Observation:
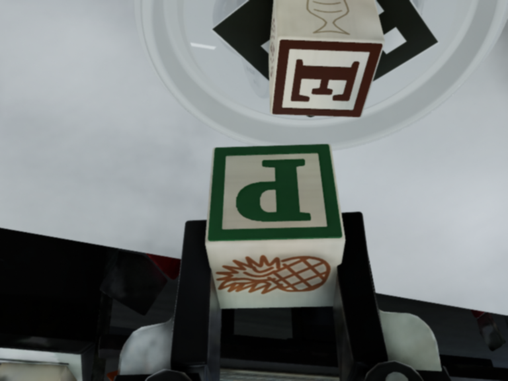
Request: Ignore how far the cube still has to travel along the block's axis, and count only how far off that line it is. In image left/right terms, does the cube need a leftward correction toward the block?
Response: No
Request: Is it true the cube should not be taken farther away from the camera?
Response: Yes
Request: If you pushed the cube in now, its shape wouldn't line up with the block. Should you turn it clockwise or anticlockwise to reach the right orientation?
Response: Turn it clockwise.
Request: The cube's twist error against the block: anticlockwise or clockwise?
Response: The twist error is anticlockwise.
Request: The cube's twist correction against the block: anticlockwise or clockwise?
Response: The twist correction is clockwise.
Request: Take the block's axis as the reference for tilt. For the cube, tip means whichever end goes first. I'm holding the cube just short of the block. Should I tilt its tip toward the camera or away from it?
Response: Toward the camera.
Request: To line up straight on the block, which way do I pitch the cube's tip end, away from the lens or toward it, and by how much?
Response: Toward the lens, 5°
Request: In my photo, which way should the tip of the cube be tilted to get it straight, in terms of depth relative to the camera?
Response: Toward the camera
